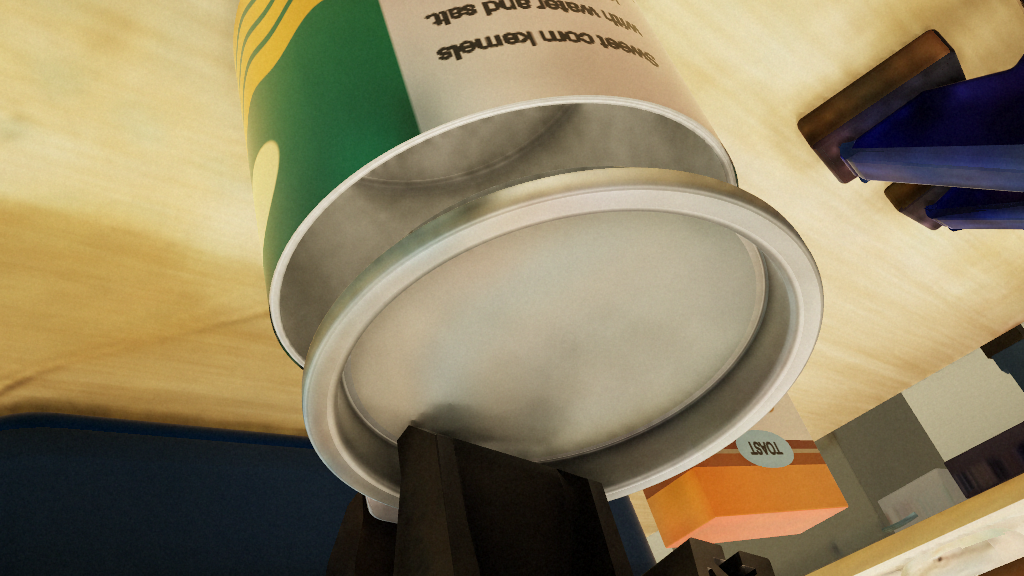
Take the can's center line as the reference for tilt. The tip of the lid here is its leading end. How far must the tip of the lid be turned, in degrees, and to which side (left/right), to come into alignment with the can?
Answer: 3 degrees, left
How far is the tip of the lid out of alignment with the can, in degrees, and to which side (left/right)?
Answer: 3 degrees, right
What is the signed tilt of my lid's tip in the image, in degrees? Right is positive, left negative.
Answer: 3°
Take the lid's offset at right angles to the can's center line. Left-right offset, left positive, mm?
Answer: -2.6 mm
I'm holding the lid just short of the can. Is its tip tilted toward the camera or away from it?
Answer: Away from the camera.
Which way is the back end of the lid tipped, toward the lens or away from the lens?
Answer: Toward the lens
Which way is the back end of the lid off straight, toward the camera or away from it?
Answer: Toward the camera, by 9°.
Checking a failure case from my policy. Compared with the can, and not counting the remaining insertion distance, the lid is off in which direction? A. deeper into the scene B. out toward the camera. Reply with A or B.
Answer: A
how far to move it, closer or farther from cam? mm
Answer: closer, 4.2 mm
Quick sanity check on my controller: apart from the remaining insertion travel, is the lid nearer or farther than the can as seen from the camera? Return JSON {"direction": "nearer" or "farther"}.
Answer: {"direction": "farther"}
